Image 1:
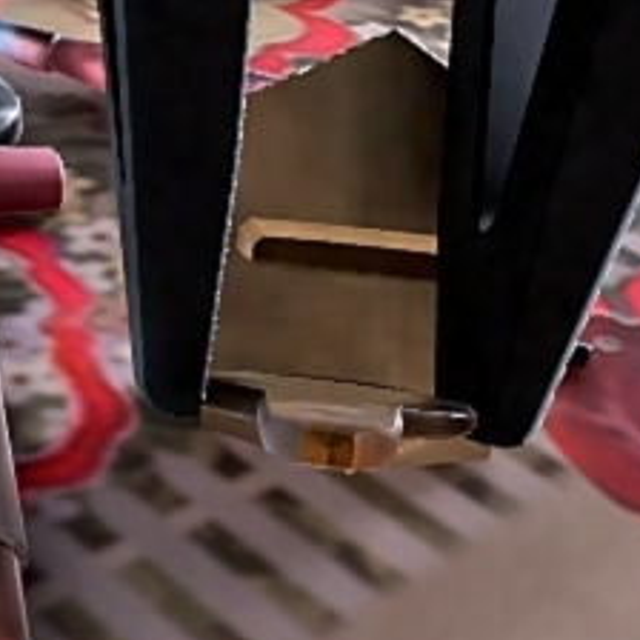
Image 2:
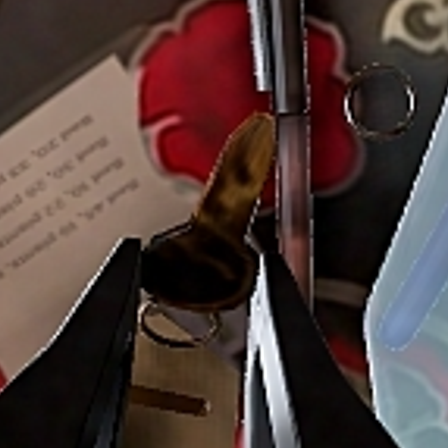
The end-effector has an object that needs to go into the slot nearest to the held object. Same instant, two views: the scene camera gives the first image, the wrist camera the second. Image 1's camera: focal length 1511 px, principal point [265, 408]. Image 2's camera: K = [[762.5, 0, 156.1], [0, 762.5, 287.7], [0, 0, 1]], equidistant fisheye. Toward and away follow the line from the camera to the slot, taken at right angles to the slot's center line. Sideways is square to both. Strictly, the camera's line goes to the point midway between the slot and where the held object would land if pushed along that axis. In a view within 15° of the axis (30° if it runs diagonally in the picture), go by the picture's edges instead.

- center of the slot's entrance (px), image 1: [371, 252]
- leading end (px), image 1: [330, 386]
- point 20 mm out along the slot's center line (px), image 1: [376, 235]
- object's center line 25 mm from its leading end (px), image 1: [330, 406]
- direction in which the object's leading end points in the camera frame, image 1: [0.04, -0.07, 1.00]
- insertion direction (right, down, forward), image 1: [0.05, -0.04, 1.00]
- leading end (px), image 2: [168, 344]
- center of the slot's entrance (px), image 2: [150, 397]
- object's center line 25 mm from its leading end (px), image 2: [204, 259]
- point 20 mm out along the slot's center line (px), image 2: [178, 337]
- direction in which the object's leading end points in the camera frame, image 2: [-0.22, 0.60, 0.77]
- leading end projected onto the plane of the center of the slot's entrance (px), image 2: [168, 346]
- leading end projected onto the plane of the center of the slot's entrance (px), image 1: [330, 386]
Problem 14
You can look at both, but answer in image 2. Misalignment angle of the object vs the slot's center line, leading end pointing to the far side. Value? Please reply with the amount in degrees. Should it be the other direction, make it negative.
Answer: -1
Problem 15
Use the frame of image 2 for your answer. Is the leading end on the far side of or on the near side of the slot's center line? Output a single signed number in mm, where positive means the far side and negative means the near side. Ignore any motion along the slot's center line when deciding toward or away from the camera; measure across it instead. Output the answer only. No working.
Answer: 11.7
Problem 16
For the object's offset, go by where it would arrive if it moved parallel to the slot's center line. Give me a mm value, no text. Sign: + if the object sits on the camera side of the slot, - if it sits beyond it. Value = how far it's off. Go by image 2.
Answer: -11.7
